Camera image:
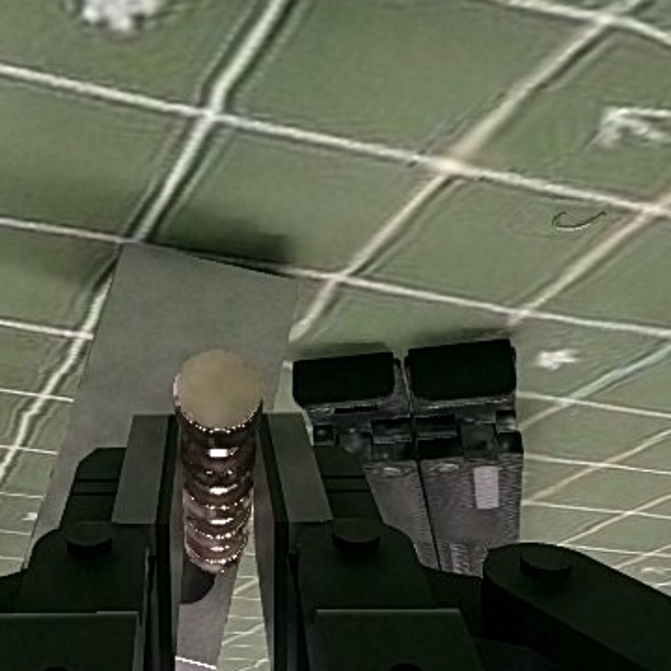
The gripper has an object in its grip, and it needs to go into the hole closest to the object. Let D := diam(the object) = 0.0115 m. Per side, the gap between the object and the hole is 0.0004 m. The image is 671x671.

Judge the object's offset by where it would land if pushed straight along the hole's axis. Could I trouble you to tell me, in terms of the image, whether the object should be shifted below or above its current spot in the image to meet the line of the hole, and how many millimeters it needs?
Below, 3 mm

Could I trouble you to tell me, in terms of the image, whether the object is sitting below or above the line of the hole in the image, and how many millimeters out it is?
Above, 3 mm

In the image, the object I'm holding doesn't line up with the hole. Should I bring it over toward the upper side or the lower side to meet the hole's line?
lower

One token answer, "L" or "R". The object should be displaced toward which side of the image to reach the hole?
L

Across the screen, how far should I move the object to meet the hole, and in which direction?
6 mm to the left

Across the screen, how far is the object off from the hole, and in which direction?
6 mm to the right

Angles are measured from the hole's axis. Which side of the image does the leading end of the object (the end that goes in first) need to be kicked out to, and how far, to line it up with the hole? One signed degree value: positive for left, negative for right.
3°

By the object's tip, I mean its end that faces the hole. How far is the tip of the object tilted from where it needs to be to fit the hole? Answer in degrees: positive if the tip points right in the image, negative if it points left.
+3°

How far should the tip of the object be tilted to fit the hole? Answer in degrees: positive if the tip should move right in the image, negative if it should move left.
-3°
